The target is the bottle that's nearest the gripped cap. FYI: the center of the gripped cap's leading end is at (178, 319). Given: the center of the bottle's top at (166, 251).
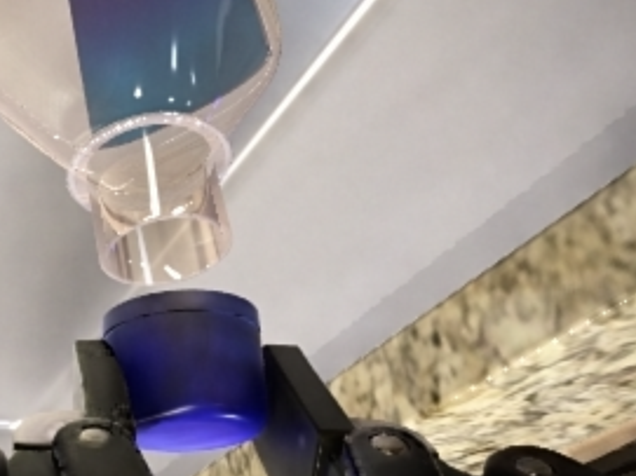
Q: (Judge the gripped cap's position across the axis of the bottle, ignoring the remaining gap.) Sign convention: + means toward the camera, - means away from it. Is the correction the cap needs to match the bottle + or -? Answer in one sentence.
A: The correction is +.
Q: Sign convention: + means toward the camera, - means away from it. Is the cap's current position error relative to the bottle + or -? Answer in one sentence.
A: The error is -.
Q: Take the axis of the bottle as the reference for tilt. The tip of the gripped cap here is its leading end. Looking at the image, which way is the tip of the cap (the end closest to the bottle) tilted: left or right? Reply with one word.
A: right
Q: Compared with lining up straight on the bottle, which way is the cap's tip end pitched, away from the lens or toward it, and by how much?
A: Toward the lens, 5°
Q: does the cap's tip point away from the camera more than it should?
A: no
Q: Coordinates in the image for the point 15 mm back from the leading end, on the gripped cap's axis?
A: (184, 393)
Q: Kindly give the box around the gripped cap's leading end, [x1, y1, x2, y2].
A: [100, 288, 258, 346]
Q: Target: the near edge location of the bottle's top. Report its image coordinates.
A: (158, 214)
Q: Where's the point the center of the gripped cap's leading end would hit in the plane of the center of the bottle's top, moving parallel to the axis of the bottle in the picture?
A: (171, 284)
